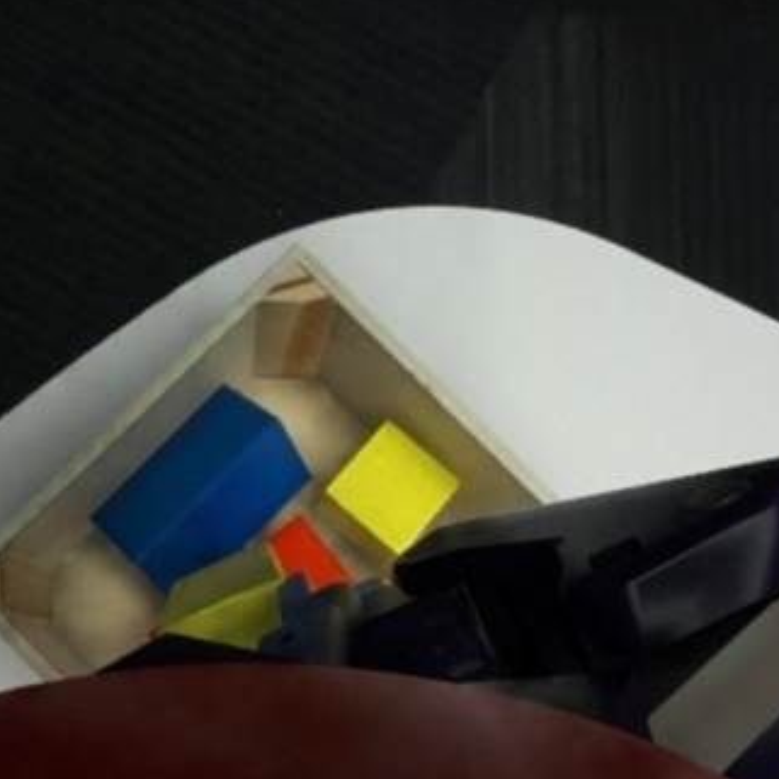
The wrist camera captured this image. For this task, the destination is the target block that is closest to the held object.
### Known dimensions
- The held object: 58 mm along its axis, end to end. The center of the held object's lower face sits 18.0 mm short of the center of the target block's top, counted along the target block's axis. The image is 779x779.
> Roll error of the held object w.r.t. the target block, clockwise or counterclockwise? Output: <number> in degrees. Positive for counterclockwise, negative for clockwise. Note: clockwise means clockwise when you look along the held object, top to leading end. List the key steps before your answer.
Across its leading end, its midline runs from (195, 629) to (290, 584)
Matched to the target block, that would run from (201, 639) to (283, 575)
So it's rolled about 13° clockwise
So: -13

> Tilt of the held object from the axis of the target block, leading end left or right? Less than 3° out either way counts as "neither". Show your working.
Leading end at (242, 607)
30 mm back along its center line: (243, 632)
If it were straight, that would be at (243, 597)
The difference has a component of 0.2 px right
At about 4.15 px/mm, that's 0.2 / 4.15 = 0.0 mm
Its top leans asin(0.0 / 30) = 0° that way
So: neither

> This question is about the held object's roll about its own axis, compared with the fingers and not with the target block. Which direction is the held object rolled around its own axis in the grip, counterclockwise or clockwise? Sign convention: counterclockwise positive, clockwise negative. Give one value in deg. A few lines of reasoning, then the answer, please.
Across its leading end, its midline runs from (195, 629) to (290, 584)
Square in the fingers, that would run from (197, 633) to (287, 580)
So it's rolled about 5° clockwise
So: -5

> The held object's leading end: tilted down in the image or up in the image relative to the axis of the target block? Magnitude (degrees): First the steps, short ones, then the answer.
Leading end at (242, 607)
30 mm back along its center line: (243, 632)
If it were straight, that would be at (243, 597)
The difference has a component of 34.2 px down in the image
At about 4.15 px/mm, that's 34.2 / 4.15 = 8.2 mm
Its top leans asin(8.2 / 30) = 16° that way, so its leading end points up in the image
So: 16° up

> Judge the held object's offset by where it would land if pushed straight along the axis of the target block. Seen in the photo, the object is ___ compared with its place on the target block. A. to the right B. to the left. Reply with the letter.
B
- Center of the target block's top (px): (253, 611)
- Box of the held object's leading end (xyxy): [171, 537, 311, 674]
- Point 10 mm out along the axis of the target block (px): (254, 609)
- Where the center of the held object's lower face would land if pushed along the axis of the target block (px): (241, 612)
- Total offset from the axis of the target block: 3.4 mm
